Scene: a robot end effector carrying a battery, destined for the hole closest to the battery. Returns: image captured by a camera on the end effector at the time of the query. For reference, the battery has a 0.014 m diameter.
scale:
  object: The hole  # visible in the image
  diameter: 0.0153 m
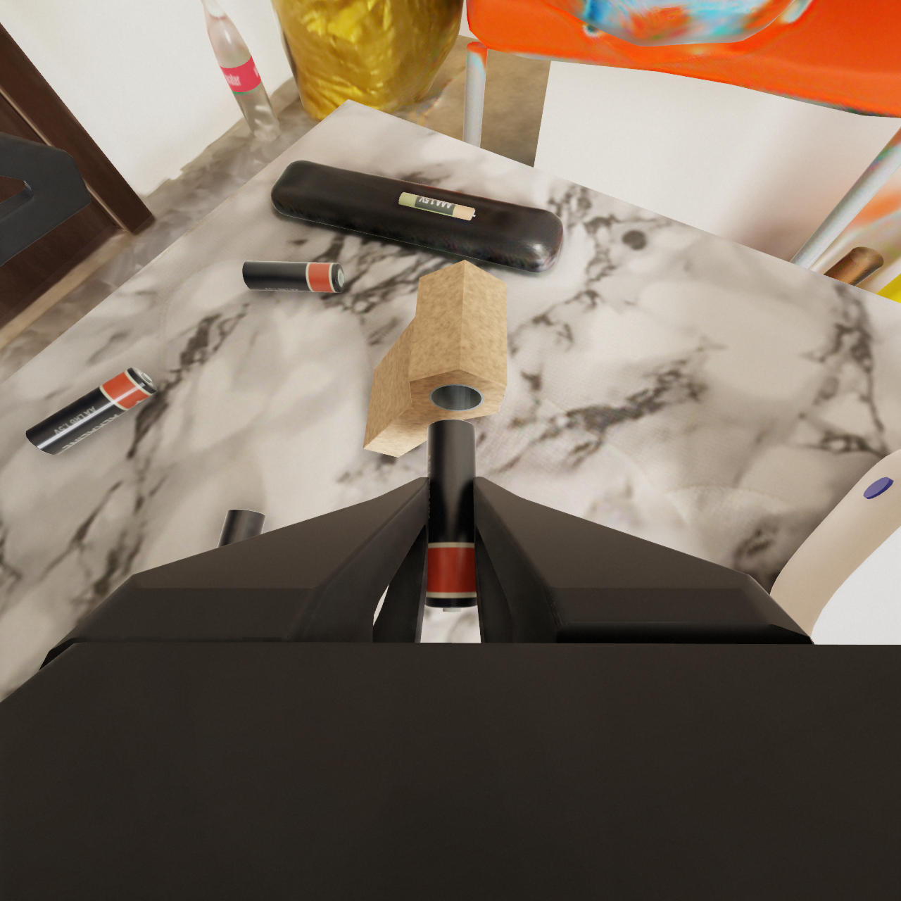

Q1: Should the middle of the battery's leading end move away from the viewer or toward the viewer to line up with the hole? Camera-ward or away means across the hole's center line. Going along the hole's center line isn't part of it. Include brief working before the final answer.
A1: Leading end at [451, 427], hole at [456, 398]
Gap along the axis ≈ 10.2 mm
Pushed straight in, it lands at [452, 396]
Its miss has a component of 1.7 px toward the viewer
Scale that way ≈ 1.63 px/mm
Offset = 1.7 / 1.63 = 1.0 mm
Answer: away

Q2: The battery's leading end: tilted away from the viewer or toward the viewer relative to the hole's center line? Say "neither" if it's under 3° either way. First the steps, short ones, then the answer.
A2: If it were straight, the battery would be seen about 65° from end-on
It's seen about 69° from end-on
Its back end leans 69 - 65 = 4° away from the viewer, so its leading end points toward the viewer
Answer: toward

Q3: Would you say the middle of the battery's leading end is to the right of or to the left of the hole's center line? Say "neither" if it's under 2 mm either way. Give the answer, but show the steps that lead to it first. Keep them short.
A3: Leading end at [451, 427], hole at [456, 398]
Gap along the axis ≈ 10.2 mm
Pushed straight in, it lands at [452, 396]
Its miss has a component of 3.6 px to the left
Scale that way ≈ 3.28 px/mm
Offset = 3.6 / 3.28 = 1.1 mm
Answer: neither

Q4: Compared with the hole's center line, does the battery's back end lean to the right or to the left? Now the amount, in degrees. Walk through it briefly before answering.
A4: Leading end at [451, 427]
50 mm back along its center line: [451, 611]
If it were straight, that would be at [440, 611]
The difference has a component of 11.2 px to the right
At about 4.0 px/mm, that's 11.2 / 4.0 = 2.8 mm
Its back end leans asin(2.8 / 50) = 3° that way, so its leading end points to the left
Answer: right, 3°

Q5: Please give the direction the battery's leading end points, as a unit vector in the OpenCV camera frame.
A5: [0.00, -0.95, 0.30]
